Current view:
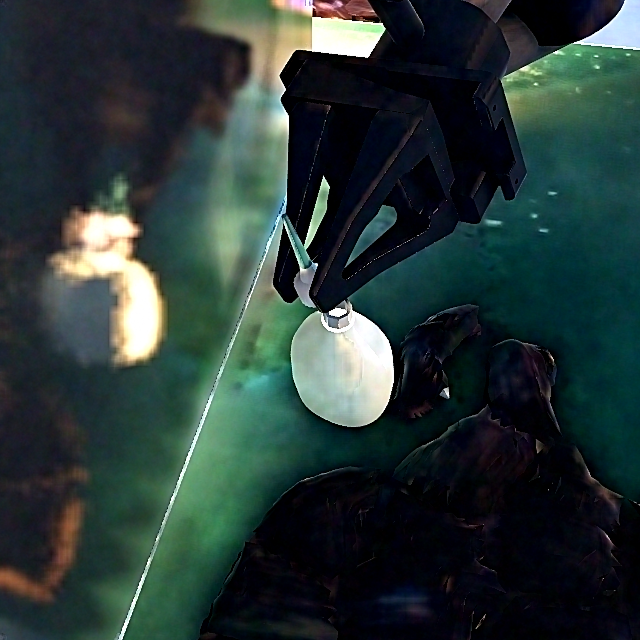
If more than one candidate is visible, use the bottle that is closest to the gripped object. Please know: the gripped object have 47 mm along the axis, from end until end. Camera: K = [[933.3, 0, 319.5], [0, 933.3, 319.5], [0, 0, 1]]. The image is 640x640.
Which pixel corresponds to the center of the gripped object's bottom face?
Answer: (318, 292)
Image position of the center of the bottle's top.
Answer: (337, 307)
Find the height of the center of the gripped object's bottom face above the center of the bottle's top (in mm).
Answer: 4 mm
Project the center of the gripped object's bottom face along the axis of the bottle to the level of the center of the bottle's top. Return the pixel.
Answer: (319, 298)
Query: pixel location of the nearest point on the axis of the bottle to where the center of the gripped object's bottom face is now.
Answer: (336, 301)
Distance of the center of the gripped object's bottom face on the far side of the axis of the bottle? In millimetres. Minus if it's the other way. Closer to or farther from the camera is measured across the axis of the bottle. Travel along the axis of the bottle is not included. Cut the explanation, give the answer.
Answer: 5
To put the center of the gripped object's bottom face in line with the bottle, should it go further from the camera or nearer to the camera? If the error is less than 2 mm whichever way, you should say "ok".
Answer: nearer
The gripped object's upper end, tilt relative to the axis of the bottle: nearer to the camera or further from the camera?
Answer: further
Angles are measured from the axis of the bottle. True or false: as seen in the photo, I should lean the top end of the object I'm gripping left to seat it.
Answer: False
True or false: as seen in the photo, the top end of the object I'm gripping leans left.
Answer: True
